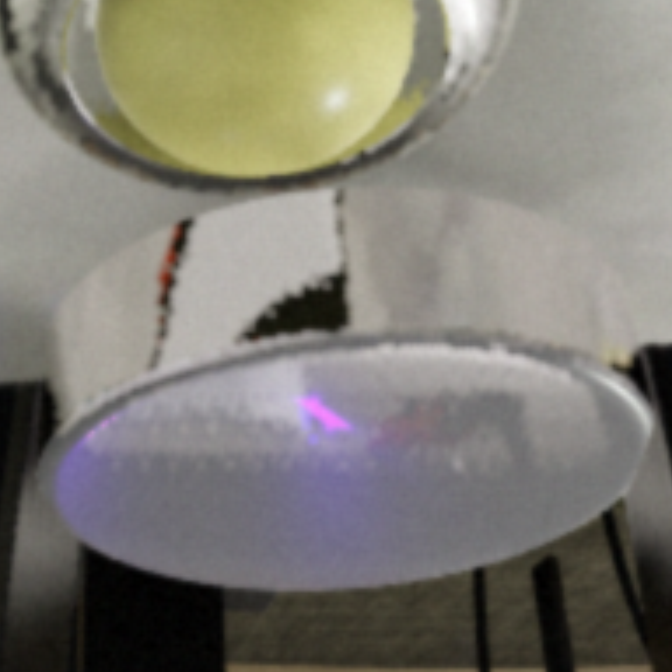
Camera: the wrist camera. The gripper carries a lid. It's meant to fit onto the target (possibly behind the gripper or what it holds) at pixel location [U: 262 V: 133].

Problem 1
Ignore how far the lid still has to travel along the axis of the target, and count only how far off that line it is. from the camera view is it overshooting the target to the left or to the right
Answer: to the right

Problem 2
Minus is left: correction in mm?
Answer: -6 mm

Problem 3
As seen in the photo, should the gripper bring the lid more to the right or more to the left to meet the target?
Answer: It should bring it more to the left.

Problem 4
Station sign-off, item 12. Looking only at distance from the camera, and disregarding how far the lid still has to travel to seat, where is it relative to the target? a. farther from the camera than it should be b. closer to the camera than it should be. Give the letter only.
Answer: a

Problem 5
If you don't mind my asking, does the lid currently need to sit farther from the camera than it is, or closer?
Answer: closer

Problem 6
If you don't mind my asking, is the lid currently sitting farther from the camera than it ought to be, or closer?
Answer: farther
